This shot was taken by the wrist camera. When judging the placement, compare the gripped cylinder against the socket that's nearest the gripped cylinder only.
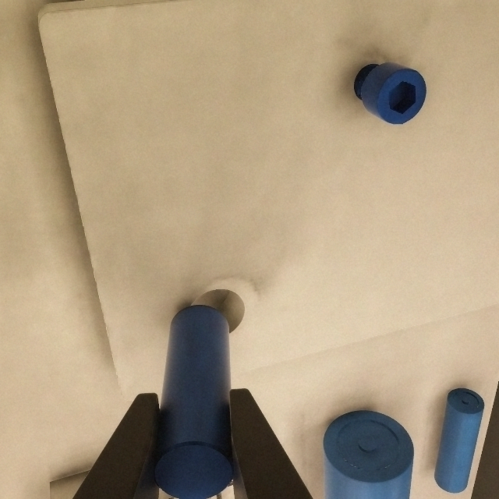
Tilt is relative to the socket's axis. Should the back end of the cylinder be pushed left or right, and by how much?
Right, 13°
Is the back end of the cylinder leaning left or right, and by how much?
Left, 13°
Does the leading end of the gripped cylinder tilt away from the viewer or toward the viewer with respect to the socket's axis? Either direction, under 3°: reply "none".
Away
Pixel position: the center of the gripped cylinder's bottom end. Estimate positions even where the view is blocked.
(199, 328)
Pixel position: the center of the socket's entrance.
(216, 314)
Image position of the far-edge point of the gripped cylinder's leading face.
(208, 351)
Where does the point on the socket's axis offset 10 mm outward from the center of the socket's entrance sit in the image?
(226, 336)
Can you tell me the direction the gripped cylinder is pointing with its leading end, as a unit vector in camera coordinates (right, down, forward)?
[-0.05, -0.44, 0.89]
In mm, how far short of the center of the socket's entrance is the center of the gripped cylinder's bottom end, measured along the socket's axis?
4 mm
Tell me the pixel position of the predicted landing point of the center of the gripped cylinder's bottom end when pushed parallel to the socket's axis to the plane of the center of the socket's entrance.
(195, 319)
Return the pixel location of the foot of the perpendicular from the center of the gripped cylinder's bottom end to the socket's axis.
(220, 323)
